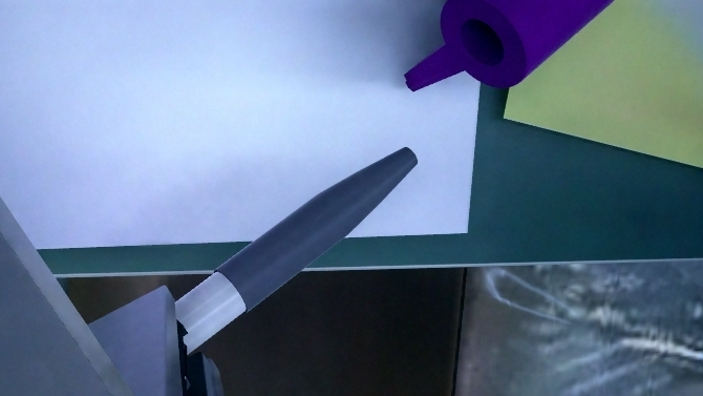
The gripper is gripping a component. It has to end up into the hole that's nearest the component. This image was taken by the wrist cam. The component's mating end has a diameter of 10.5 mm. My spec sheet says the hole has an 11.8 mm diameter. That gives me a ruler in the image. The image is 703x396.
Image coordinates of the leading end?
[411, 155]
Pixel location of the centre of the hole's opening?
[481, 42]
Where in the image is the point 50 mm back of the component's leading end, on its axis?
[226, 294]
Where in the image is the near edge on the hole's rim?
[494, 31]
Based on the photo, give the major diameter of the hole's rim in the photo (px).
54 px
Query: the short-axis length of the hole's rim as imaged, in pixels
33 px
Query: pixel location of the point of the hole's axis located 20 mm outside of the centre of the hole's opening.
[418, 96]
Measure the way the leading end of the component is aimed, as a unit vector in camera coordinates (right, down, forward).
[0.79, -0.59, 0.19]
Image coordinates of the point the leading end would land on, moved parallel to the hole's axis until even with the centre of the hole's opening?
[506, 72]
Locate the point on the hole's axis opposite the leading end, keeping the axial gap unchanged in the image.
[385, 124]
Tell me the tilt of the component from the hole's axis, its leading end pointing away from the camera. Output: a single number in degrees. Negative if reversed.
-2
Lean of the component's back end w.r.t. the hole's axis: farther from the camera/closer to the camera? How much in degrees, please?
Farther, 2°
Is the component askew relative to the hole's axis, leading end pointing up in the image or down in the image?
Down
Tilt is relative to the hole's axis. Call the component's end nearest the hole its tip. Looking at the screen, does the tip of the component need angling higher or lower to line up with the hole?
Higher
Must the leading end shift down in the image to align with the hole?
No
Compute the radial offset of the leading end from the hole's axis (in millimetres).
8 mm
